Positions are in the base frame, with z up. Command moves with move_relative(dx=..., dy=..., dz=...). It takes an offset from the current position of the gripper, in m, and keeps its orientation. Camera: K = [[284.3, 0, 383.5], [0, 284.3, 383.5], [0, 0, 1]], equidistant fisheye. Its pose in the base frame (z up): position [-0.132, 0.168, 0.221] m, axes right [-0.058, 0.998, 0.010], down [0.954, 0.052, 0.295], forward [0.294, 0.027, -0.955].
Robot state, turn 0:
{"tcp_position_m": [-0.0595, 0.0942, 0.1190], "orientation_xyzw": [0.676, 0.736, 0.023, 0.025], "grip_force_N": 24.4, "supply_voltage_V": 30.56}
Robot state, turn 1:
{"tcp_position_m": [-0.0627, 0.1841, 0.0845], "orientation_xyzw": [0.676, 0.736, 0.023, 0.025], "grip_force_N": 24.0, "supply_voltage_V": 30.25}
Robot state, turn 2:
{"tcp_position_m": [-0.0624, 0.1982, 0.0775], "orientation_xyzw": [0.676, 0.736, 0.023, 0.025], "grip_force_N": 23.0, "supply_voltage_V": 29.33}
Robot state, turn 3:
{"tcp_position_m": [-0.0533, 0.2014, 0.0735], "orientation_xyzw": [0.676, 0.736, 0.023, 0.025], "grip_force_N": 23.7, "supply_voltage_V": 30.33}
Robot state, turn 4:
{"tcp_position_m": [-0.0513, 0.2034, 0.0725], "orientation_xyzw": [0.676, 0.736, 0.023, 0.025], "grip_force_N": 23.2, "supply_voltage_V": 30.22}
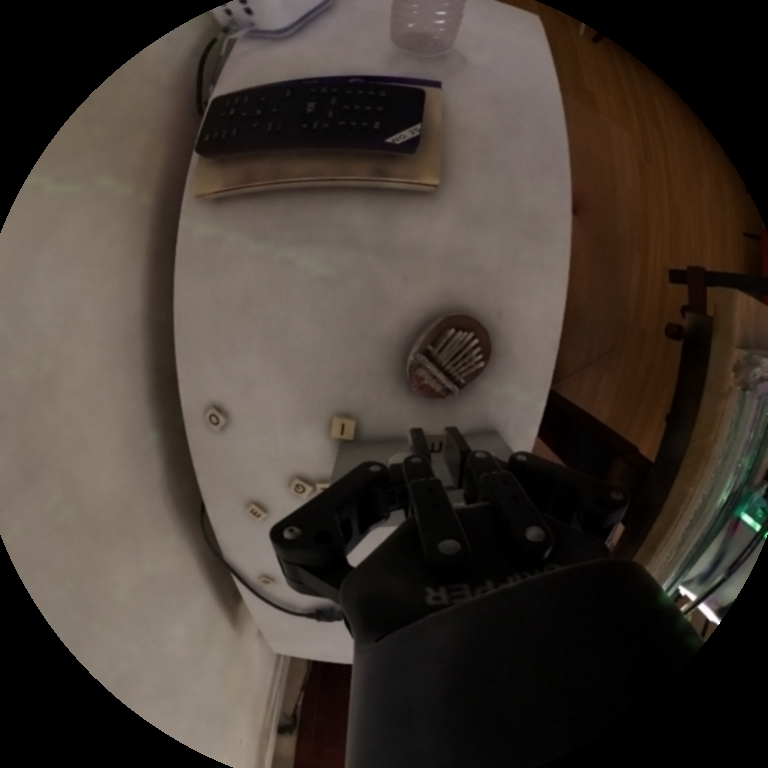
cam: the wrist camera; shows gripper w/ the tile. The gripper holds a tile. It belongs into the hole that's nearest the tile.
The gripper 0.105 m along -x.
move_relative(dx=-0.1050, dy=0.0000, dz=0.0000)
